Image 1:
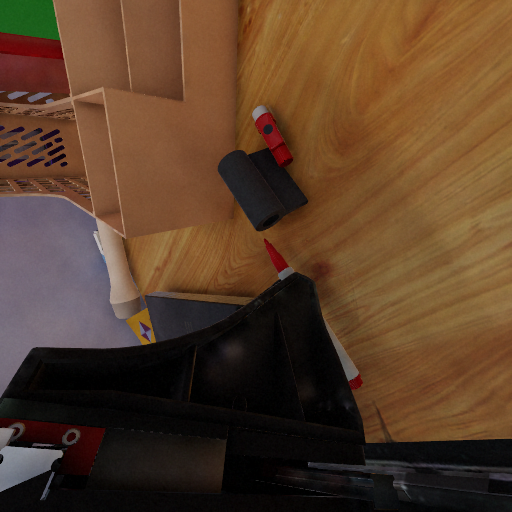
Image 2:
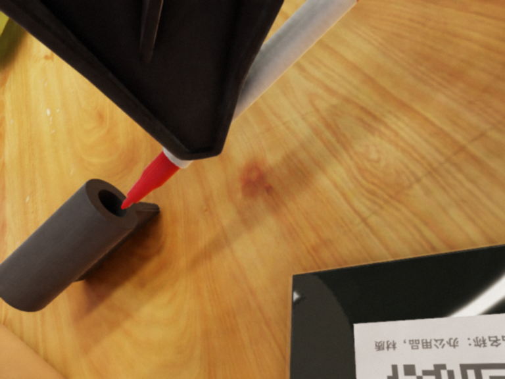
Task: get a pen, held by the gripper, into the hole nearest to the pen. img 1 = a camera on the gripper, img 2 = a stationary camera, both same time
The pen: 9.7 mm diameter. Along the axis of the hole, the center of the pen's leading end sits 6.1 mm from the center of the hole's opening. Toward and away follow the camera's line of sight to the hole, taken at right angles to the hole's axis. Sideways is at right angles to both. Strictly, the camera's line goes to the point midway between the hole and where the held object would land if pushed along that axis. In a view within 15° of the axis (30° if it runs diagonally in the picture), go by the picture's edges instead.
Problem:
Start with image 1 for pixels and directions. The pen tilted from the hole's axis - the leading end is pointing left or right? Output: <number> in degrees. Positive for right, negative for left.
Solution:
0.8
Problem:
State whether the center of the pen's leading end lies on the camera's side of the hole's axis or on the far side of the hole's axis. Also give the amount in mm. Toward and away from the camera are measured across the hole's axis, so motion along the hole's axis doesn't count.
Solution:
far side, 4 mm
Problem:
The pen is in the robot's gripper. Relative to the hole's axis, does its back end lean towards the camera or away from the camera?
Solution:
towards
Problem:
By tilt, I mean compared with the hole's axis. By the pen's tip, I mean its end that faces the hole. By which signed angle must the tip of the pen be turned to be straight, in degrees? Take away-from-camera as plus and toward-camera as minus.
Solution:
-1.9°
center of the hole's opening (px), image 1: [271, 220]
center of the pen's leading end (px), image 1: [264, 238]
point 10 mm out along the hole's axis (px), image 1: [279, 233]
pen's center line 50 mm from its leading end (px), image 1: [308, 308]
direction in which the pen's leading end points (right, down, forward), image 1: [-0.50, -0.82, 0.27]
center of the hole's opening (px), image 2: [112, 203]
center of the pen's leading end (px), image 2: [122, 208]
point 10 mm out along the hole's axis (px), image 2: [132, 184]
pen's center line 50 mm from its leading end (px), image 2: [234, 97]
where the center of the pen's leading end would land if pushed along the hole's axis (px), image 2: [109, 220]
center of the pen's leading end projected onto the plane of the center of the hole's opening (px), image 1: [259, 231]
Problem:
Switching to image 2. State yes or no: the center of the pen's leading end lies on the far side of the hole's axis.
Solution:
no
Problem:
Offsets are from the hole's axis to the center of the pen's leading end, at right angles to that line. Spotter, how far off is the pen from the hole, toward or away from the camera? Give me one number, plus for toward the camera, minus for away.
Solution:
+10 mm
